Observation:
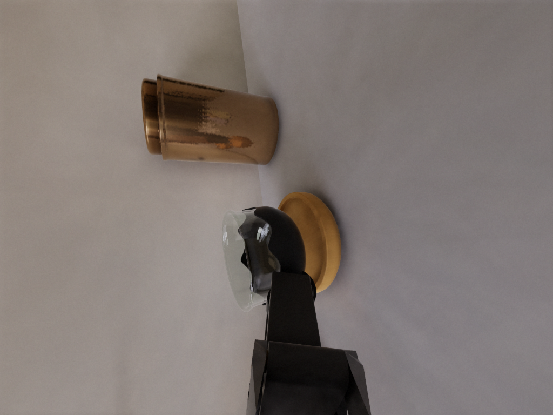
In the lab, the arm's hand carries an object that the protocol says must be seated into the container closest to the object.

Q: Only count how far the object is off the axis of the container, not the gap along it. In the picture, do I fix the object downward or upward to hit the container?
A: Fix it upward in the picture.

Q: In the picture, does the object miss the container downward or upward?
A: It misses downward in the picture.

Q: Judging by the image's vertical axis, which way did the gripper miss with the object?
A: Down

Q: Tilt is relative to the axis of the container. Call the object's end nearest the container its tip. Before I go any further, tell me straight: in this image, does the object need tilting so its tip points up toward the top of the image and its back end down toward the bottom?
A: No

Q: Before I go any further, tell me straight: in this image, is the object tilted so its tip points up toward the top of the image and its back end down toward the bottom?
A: Yes

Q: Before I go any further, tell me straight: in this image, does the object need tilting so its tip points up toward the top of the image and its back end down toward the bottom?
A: No

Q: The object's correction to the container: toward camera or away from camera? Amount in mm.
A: Away from camera, 9.3 mm.

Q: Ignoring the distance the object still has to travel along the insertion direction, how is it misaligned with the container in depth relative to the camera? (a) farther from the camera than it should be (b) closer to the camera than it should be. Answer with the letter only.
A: b

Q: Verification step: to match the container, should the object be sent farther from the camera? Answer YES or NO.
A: YES
